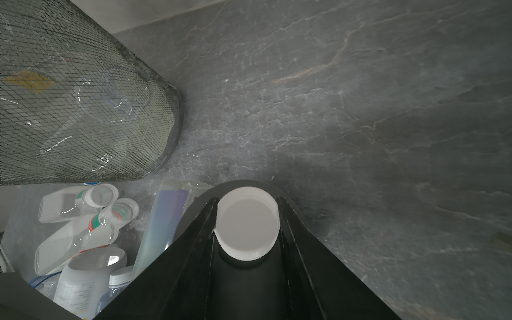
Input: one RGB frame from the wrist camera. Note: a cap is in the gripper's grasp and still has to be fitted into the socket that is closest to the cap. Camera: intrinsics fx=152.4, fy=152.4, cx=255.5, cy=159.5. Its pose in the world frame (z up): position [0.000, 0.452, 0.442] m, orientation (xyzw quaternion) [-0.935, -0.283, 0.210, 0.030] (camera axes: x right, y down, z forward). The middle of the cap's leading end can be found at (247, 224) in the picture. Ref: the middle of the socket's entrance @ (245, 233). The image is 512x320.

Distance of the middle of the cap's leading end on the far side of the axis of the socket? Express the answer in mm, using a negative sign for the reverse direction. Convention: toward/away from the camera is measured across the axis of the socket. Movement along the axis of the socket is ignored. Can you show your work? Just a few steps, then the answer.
Leading end at (247, 224), socket at (245, 233)
Gap along the axis ≈ 17.5 mm
Pushed straight in, it lands at (246, 234)
Its miss has a component of 0.3 px towards the camera
Scale that way ≈ 1.42 px/mm
Offset = 0.3 / 1.42 = 0.2 mm
=> -0.2
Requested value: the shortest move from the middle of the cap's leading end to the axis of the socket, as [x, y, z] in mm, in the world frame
[-0.8, -0.2, 0.2]
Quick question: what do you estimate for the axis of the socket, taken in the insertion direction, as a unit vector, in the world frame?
[0.00, -0.68, -0.73]
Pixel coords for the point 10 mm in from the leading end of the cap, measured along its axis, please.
(247, 218)
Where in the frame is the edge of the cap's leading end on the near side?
(243, 260)
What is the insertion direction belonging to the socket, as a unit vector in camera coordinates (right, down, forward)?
[-0.10, 0.70, 0.71]
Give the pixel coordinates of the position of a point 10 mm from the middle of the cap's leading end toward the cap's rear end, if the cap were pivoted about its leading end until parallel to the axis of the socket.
(248, 218)
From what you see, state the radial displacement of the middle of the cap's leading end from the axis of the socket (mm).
0.9
